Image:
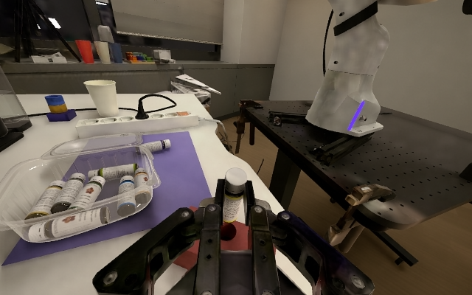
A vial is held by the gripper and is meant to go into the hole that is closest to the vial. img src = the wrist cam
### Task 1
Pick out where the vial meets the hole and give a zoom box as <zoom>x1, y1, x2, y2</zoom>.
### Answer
<zoom>170, 140, 290, 260</zoom>
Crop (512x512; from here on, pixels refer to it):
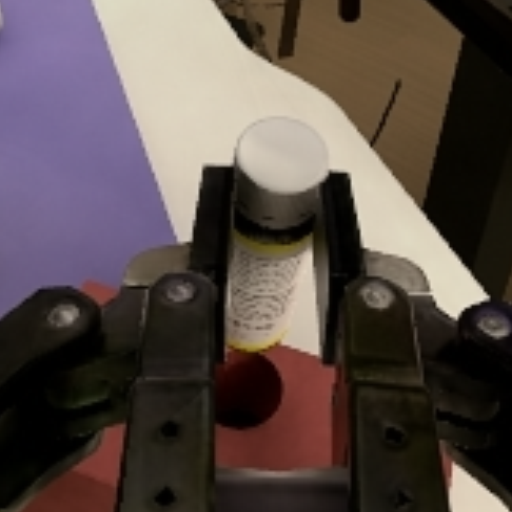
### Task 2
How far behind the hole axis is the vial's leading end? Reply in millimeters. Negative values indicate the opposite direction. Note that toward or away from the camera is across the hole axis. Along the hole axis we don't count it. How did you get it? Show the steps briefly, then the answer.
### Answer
Leading end at (249, 314), hole at (239, 387)
Gap along the axis ≈ 19.9 mm
Pushed straight in, it lands at (245, 358)
Its miss has a component of 28.7 px away from the viewer
Scale that way ≈ 2.98 px/mm
Offset = 28.7 / 2.98 = 9.6 mm
Answer: 9.6
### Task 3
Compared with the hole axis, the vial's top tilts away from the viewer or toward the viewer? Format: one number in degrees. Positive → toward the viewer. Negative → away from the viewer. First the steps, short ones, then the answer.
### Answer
If it were straight, the vial would be seen about 40° from end-on
It's seen about 26° from end-on
Its top leans 40 - 26 = 14° toward the viewer, so its leading end points away from the viewer
Answer: 14
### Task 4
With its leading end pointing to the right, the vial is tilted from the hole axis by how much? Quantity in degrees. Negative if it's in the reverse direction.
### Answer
-3
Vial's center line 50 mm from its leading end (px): (268, 222)
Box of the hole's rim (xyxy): [196, 349, 283, 429]
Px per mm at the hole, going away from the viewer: 3.1
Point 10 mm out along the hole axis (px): (241, 365)
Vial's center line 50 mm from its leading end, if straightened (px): (261, 183)
